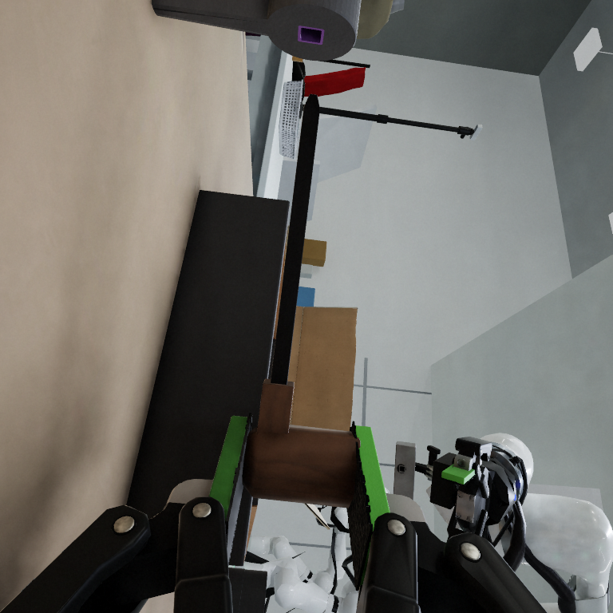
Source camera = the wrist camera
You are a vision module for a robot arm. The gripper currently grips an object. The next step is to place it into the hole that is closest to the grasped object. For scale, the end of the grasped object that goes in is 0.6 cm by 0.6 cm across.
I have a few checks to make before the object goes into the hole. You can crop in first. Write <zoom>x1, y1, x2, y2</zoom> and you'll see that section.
<zoom>230, 0, 440, 210</zoom>
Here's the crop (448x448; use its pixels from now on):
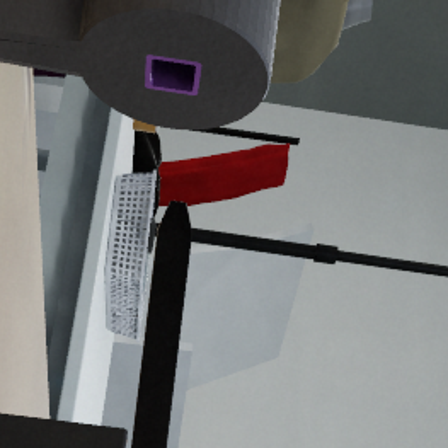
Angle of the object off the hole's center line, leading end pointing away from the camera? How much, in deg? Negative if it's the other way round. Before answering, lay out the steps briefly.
Leading end at (178, 204)
30 mm back along its center line: (157, 376)
If it were straight, that would be at (157, 379)
The difference has a component of 3.2 px toward the camera
At about 1.53 px/mm, that's 3.2 / 1.53 = 2.1 mm
Its back end leans asin(2.1 / 30) = 4° that way, so its leading end points away from the camera
Answer: 4
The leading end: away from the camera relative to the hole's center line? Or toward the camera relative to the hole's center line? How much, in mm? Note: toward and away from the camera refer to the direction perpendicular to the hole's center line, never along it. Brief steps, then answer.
Leading end at (178, 204), hole at (172, 75)
Gap along the axis ≈ 22.2 mm
Pushed straight in, it lands at (194, 72)
Its miss has a component of 6.2 px toward the camera
Scale that way ≈ 3.56 px/mm
Offset = 6.2 / 3.56 = 1.7 mm
Answer: Toward, 1.7 mm
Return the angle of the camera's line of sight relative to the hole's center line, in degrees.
59°
